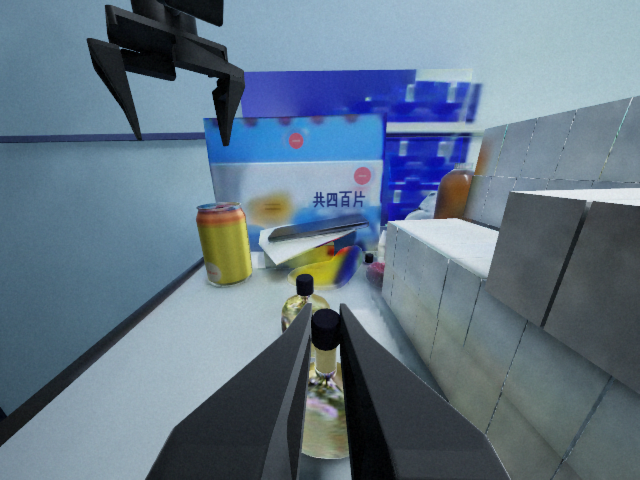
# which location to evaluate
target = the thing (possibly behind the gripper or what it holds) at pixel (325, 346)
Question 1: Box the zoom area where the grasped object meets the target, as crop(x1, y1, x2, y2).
crop(280, 280, 380, 380)
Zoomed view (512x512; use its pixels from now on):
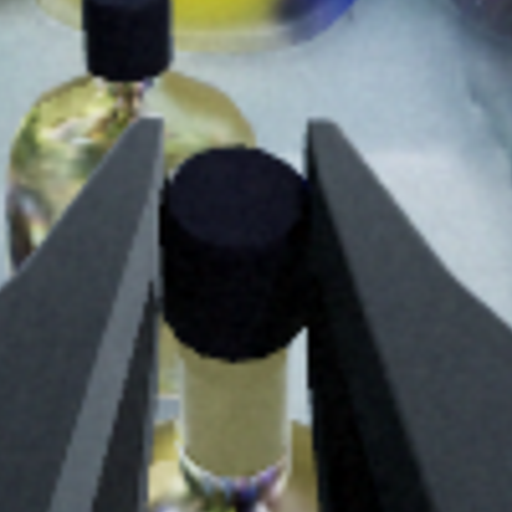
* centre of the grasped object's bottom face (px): (235, 300)
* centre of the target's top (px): (233, 341)
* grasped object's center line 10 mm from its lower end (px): (236, 224)
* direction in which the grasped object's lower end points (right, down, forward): [0.01, 0.91, 0.40]
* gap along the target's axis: 0.0058 m
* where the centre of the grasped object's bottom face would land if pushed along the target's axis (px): (236, 346)
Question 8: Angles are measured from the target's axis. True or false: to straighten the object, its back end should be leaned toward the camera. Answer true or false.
false
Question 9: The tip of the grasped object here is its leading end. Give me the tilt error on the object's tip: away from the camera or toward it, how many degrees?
Away from the camera, 5°
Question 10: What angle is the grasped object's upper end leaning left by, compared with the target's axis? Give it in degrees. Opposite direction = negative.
-1
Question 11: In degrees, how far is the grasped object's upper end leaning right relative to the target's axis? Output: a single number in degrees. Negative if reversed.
+1
